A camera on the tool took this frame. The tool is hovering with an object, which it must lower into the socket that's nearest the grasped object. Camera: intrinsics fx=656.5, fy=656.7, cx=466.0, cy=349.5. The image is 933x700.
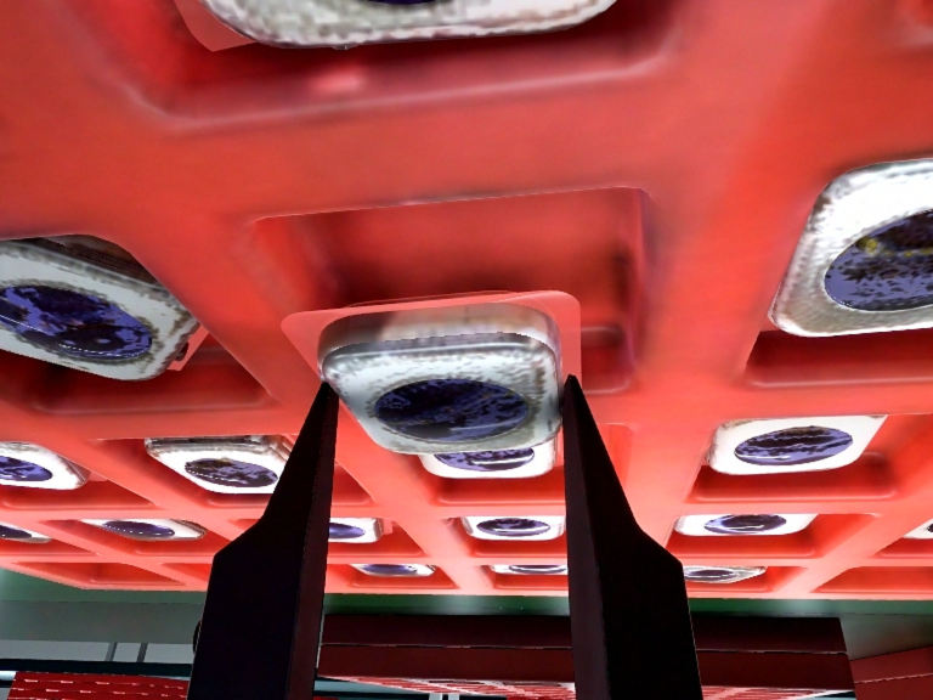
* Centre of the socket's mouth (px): (473, 323)
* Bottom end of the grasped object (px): (452, 361)
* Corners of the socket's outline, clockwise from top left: (226, 222), (672, 182), (641, 392), (359, 403)
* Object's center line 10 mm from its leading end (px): (451, 413)
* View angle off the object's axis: 62°
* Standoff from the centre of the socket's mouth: 0.002 m
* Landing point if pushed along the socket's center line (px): (452, 354)
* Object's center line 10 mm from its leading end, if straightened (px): (450, 413)

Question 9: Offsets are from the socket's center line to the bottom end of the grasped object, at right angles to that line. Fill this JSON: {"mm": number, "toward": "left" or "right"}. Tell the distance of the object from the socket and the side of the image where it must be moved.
{"mm": 3, "toward": "right"}

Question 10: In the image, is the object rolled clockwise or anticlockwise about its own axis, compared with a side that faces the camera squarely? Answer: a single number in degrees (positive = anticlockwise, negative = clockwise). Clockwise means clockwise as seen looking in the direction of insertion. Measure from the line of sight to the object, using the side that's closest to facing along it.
11

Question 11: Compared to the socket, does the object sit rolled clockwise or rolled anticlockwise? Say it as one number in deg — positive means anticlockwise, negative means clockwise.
0

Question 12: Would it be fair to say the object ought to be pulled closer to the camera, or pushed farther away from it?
pulled

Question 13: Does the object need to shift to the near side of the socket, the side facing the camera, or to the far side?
near

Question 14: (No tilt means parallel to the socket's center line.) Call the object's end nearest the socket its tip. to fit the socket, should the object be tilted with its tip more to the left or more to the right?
right
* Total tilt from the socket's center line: 2°
